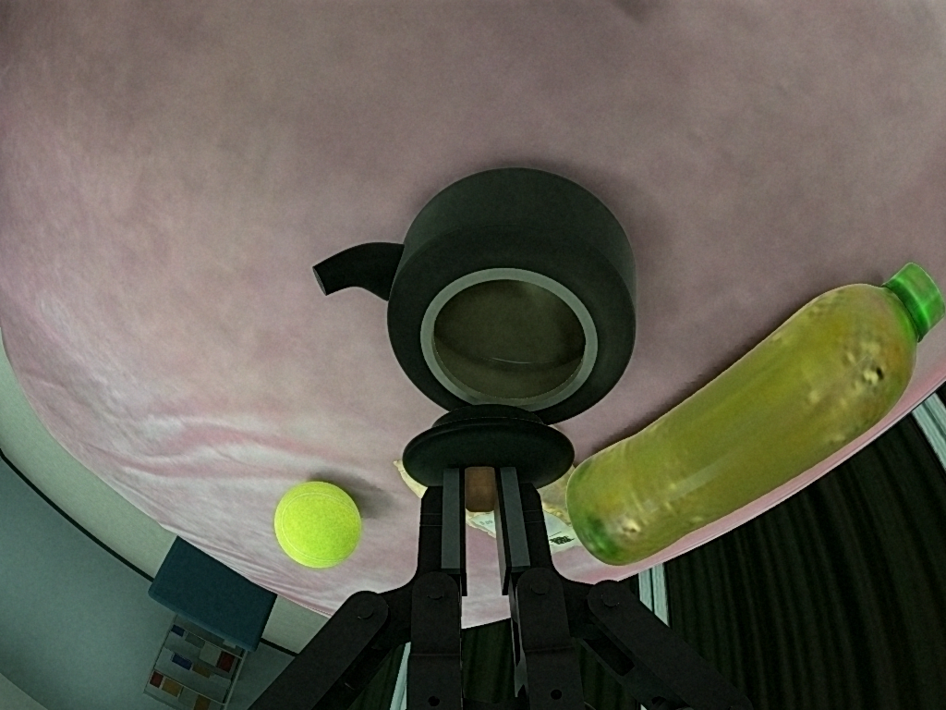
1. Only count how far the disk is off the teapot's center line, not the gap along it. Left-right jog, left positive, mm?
-2 mm
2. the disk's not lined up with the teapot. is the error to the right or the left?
to the left
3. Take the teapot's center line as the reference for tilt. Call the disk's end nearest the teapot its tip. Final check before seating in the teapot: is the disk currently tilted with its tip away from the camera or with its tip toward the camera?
It is tilted with its tip 12° toward the camera.
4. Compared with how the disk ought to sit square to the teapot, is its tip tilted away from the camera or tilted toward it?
Toward it
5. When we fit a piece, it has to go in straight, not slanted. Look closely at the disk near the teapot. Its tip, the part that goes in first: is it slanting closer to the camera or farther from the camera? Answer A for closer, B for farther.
A
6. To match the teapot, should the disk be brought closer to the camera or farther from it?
Closer
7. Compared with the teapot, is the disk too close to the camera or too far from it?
Too far
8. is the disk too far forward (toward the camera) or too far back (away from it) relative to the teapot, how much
too far back, 34 mm
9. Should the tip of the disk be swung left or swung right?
It should be swung right.
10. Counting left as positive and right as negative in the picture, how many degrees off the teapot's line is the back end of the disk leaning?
-10°
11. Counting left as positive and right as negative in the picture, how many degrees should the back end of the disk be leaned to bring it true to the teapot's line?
10°
